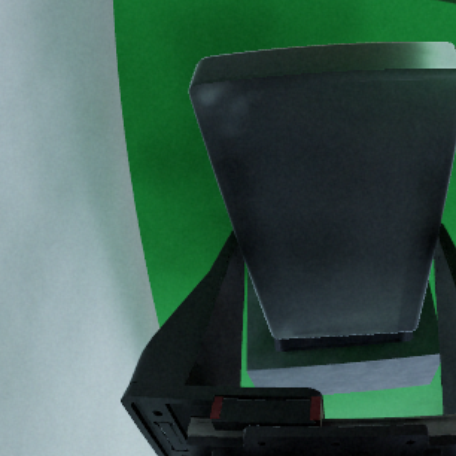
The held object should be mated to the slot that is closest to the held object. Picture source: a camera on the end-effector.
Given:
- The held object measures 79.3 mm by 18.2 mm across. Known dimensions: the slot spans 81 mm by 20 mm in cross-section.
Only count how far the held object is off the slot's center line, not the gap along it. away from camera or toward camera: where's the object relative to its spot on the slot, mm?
toward camera, 3.2 mm

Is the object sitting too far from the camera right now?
No

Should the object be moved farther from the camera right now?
Yes

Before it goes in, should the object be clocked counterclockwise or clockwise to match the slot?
counterclockwise

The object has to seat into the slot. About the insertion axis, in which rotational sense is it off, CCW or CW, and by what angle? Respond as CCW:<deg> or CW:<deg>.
CW:2

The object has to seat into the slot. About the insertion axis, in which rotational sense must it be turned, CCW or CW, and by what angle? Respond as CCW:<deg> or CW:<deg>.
CCW:2
